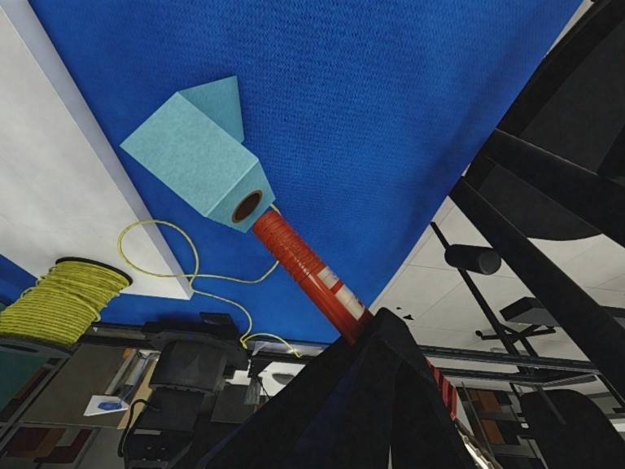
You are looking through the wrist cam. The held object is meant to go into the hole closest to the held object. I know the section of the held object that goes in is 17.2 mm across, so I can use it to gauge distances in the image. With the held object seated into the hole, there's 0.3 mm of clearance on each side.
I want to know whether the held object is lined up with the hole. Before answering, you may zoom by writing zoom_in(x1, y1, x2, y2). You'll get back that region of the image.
zoom_in(190, 140, 380, 330)
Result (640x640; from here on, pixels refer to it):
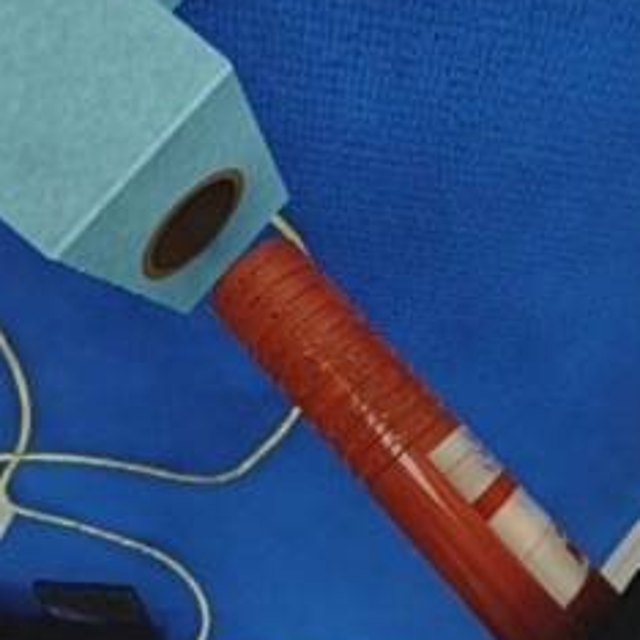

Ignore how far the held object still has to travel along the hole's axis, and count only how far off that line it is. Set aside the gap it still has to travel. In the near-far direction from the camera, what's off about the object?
It's too far from the camera.
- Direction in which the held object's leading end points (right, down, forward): [-0.67, -0.72, 0.18]
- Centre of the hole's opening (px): (195, 225)

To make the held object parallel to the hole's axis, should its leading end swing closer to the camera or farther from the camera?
Closer

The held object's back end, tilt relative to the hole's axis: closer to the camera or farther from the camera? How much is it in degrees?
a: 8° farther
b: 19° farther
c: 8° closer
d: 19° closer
c
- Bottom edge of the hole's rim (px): (156, 269)

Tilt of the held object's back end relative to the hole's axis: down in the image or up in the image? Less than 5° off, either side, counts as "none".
Down

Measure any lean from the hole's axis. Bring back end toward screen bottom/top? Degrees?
Toward screen top, 8°
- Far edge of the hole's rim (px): (210, 238)
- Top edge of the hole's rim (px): (234, 182)

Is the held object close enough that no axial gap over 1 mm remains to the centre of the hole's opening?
No
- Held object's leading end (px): (251, 273)
